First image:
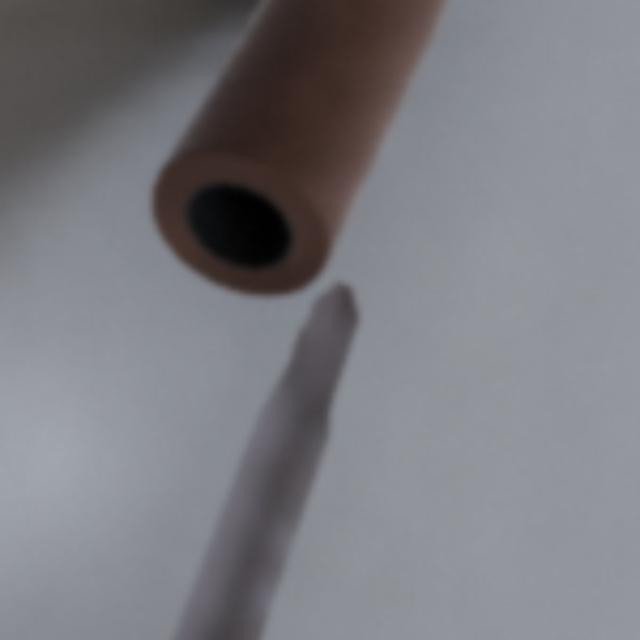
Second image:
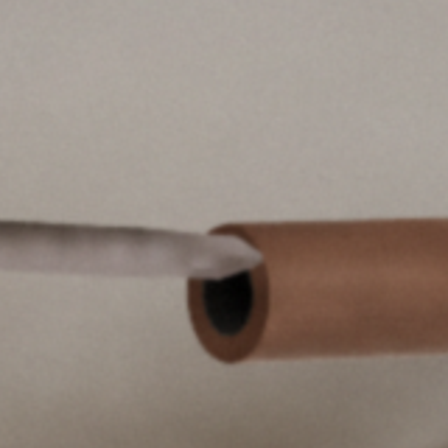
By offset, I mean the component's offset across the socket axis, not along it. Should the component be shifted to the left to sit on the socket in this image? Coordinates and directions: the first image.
Yes

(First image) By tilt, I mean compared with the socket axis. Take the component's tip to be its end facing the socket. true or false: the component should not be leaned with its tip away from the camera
true

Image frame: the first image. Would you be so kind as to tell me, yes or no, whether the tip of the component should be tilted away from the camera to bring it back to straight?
No

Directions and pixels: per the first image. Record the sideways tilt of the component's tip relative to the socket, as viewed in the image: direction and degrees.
Left, 2.9°

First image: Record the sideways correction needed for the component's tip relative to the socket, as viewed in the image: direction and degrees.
Right, 2.9°
